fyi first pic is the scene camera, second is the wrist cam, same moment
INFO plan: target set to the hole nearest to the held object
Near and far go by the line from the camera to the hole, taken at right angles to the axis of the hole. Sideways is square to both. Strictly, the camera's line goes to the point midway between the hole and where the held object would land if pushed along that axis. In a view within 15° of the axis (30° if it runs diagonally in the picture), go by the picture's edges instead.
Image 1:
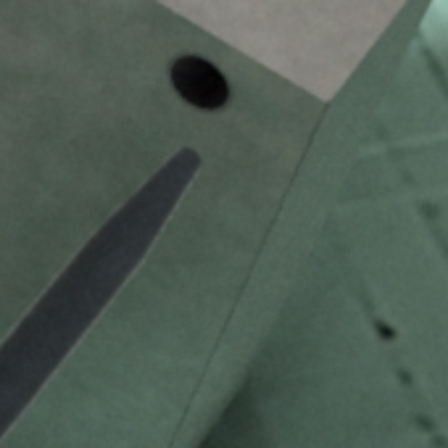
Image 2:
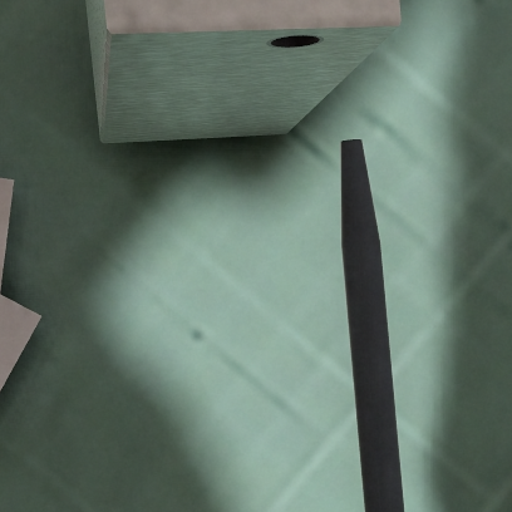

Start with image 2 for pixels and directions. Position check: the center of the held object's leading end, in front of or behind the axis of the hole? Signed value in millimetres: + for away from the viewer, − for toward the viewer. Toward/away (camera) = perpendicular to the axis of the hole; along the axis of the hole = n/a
-3.5
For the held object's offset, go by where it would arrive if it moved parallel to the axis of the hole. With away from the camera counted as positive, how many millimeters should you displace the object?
3.5 mm
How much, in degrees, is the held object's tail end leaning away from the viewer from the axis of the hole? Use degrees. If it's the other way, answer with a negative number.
0
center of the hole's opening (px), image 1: (199, 82)
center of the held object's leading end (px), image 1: (188, 159)
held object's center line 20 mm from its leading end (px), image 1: (65, 311)
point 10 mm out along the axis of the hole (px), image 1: (144, 147)
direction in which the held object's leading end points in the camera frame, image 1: [0.39, -0.53, 0.75]
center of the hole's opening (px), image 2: (295, 41)
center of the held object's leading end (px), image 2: (351, 140)
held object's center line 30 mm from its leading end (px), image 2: (374, 396)
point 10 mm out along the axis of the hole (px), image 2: (303, 126)
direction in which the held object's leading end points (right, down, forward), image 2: [-0.09, -0.99, -0.07]
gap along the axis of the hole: 12.6 mm
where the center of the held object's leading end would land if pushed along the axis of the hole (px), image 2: (341, 30)
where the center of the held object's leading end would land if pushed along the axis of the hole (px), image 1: (257, 75)
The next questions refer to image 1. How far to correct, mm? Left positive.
3.5 mm
